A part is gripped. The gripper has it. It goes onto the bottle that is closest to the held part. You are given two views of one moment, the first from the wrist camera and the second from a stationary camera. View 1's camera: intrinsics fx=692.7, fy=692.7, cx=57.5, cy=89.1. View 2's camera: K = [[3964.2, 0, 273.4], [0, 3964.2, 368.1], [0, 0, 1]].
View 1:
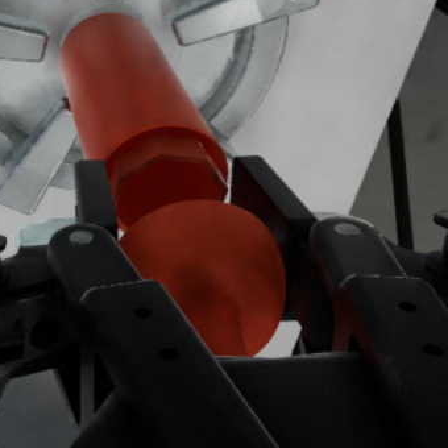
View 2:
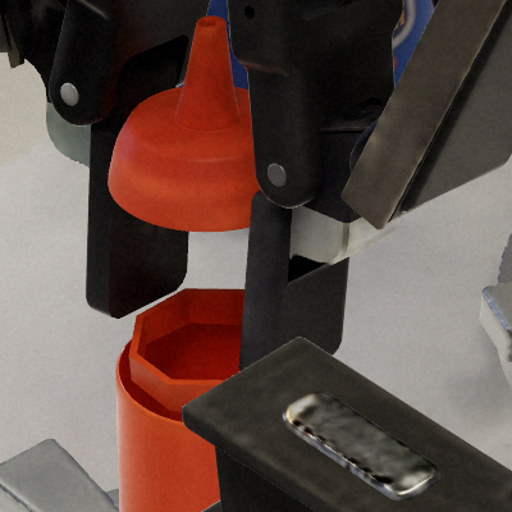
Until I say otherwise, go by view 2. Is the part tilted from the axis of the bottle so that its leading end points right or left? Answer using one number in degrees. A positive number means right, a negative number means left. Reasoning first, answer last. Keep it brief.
Leading end at [207, 183]
30 mm back along its center line: [202, 33]
If it were straight, that would be at [194, 45]
The difference has a component of 9.5 px right
At about 5.78 px/mm, that's 9.5 / 5.78 = 1.6 mm
Its rear end leans asin(1.6 / 30) = 3° that way, so its leading end points left
=> -3

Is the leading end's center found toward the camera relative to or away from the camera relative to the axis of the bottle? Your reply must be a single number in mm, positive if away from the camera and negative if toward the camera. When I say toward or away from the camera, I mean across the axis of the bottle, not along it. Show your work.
View 2: leading end at [207, 183], bottle at [207, 336]
View 1: leading end at [192, 274], bottle at [168, 202]
Let g be the gap along the axis, d the offset away from view 2's camera, and s the offset to the right in view 2
s ≈ 2.7 mm
In view 2 it looks 27.0 mm out along the axis: 0.78 g + 0.63 d = 27.0
In view 1 it looks 14.9 mm out along the axis: 0.66 g - 0.68 d - 0.32 s = 14.9
Solving: g = 29.9 mm, d = 5.8 mm
=> 5.8

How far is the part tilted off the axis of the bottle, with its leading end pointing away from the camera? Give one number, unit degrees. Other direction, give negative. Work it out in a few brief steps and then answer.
If it were straight, the part would be seen about 53° from end-on
It's seen about 60° from end-on
Its rear end leans 60 - 53 = 7° away from the camera, so its leading end points toward the camera
=> -7
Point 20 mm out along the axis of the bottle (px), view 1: [188, 260]
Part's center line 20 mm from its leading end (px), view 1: [215, 346]
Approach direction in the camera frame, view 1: [-0.07, -0.49, 0.87]
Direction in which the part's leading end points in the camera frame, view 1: [-0.03, -0.38, 0.92]
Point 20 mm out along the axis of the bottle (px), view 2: [199, 249]
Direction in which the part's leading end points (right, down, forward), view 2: [0.02, 0.84, 0.54]
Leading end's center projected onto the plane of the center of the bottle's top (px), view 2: [220, 315]
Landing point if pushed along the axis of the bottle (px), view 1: [162, 183]
